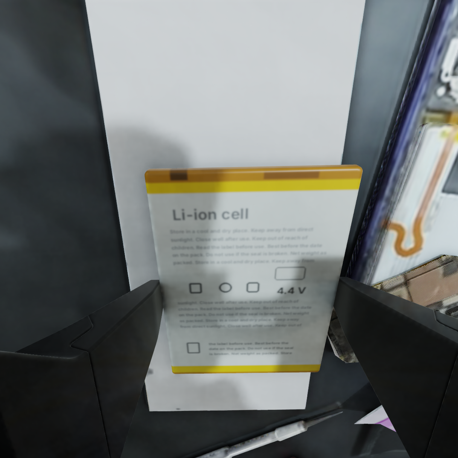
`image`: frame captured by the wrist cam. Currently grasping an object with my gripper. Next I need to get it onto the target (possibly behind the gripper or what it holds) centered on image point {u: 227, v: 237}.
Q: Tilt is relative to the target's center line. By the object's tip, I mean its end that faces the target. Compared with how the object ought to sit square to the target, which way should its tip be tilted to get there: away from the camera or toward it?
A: Away from the camera

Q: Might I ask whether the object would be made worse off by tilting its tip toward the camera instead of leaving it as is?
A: Yes

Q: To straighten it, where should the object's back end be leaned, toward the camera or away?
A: It should be leaned toward the camera.

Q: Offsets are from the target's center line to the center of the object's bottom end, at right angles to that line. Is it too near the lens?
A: No

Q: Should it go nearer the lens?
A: Yes

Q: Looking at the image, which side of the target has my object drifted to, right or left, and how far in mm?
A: Right, 5 mm

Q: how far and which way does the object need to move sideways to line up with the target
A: 5 mm left

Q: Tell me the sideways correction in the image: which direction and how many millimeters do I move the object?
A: Left, 5 mm
